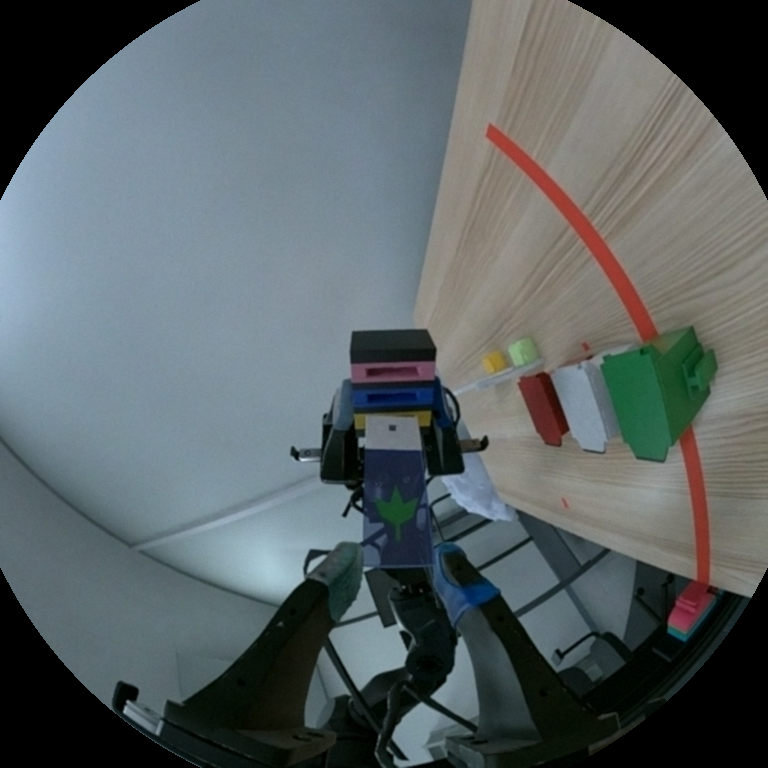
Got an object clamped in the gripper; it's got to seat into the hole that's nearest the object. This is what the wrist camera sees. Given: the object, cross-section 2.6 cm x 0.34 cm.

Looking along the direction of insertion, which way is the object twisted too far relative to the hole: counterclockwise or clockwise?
clockwise

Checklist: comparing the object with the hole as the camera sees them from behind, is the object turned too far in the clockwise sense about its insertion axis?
Yes

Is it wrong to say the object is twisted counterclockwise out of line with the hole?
Yes

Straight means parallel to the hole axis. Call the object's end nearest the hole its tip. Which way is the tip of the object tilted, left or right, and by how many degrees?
Right, 2 degrees

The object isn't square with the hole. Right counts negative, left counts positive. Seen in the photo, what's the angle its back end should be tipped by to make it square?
-2°

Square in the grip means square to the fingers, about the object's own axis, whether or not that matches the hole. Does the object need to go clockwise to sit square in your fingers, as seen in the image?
No

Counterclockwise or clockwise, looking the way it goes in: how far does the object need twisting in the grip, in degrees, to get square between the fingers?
counterclockwise, 6 degrees

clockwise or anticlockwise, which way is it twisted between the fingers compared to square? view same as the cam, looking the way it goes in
clockwise

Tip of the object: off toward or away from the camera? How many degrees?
Toward, 5°

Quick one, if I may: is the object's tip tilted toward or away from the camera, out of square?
Toward

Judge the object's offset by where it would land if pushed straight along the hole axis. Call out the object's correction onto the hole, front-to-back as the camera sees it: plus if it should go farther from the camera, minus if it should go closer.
-2.6 mm

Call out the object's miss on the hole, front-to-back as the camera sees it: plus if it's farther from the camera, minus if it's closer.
+2.6 mm

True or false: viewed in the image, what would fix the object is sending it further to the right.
True

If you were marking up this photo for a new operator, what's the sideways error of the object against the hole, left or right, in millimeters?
Left, 2.1 mm
